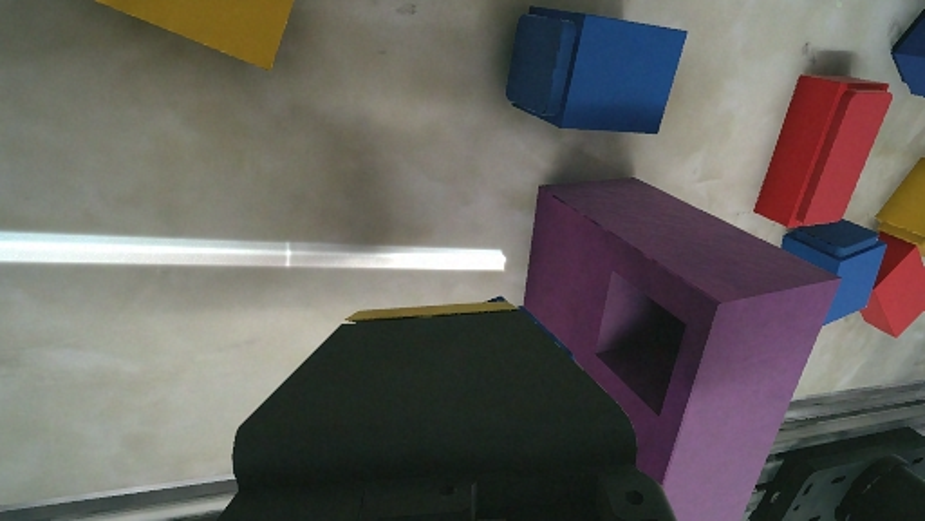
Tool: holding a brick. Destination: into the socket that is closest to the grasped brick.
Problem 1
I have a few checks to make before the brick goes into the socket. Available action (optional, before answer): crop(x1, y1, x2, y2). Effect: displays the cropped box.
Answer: crop(430, 210, 740, 520)
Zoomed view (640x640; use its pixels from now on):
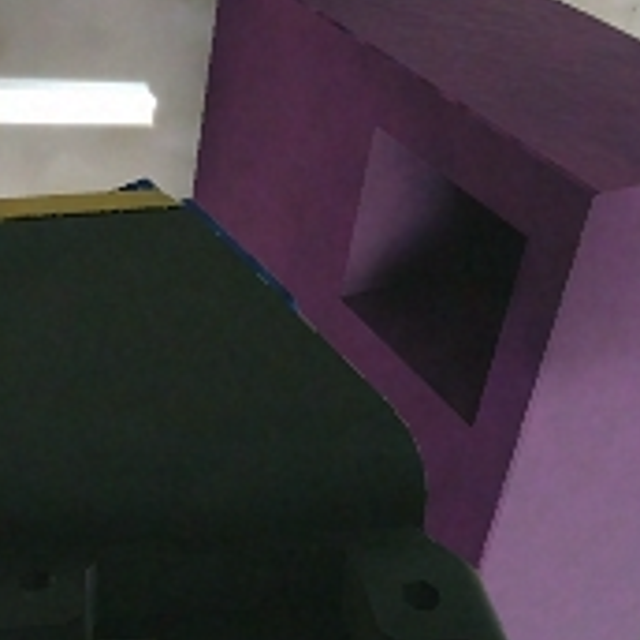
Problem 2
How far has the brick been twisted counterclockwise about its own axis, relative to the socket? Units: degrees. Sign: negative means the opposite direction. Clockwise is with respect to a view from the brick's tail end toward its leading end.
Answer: -5
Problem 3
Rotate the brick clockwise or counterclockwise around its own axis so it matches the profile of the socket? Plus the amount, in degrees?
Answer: Counterclockwise, 5°
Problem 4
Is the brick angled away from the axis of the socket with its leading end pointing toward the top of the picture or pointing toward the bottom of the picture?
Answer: Up
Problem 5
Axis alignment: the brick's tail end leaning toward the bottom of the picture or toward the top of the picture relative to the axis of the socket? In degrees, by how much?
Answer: Down, 10°
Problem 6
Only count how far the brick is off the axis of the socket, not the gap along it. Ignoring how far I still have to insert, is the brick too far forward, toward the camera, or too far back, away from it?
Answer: It's too far back.
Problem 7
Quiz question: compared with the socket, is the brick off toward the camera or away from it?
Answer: Away from it
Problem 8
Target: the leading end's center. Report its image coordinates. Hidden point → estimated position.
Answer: [231, 313]
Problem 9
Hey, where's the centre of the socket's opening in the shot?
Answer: [422, 271]
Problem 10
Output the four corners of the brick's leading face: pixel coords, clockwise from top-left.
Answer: [183, 188], [304, 302], [281, 441], [172, 322]
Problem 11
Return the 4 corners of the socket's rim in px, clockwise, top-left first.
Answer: [375, 125], [527, 237], [472, 429], [339, 298]
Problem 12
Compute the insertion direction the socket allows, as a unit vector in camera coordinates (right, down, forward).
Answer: [0.92, -0.13, 0.38]
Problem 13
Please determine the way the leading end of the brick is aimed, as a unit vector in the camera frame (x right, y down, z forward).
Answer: [0.86, -0.28, 0.42]
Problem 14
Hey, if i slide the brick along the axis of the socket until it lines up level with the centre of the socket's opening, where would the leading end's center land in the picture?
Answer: [402, 274]
